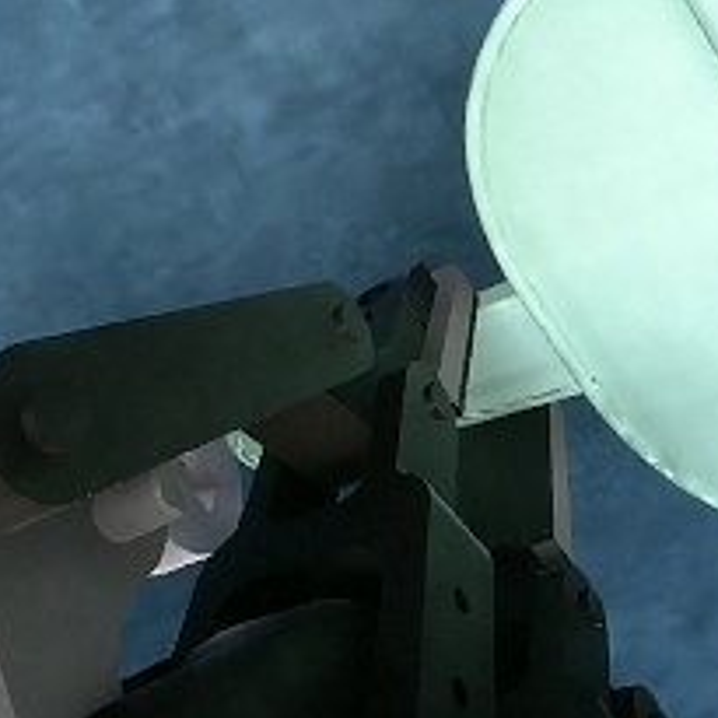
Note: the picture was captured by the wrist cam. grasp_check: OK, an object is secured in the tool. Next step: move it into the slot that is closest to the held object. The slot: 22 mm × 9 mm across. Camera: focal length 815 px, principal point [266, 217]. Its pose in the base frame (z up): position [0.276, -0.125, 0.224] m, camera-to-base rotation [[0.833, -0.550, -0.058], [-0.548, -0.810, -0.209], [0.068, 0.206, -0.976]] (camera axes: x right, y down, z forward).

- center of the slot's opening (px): [188, 463]
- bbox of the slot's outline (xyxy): [154, 416, 220, 512]
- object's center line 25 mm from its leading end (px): [323, 412]
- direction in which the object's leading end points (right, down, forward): [-0.73, 0.40, 0.55]
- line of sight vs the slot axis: 54.5°
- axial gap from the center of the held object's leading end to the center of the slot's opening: 14.9 mm
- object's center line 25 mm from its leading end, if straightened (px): [330, 403]
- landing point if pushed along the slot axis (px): [187, 463]
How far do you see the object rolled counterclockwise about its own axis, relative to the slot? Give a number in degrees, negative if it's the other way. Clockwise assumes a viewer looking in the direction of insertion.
0.3
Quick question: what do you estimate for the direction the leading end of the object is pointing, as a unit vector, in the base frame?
[-0.86, -0.04, -0.51]
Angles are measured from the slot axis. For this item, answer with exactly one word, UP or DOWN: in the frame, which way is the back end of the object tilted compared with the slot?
DOWN
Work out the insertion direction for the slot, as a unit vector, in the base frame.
[-0.94, 0.00, -0.35]
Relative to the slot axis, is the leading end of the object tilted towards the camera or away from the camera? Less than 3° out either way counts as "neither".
away
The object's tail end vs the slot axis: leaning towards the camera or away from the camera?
towards
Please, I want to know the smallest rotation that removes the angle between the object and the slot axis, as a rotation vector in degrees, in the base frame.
[1, 10, -2]
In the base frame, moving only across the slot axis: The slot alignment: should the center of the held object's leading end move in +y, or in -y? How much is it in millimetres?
0.3 mm -y
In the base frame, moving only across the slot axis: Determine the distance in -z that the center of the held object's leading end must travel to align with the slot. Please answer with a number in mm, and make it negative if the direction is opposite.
0.2
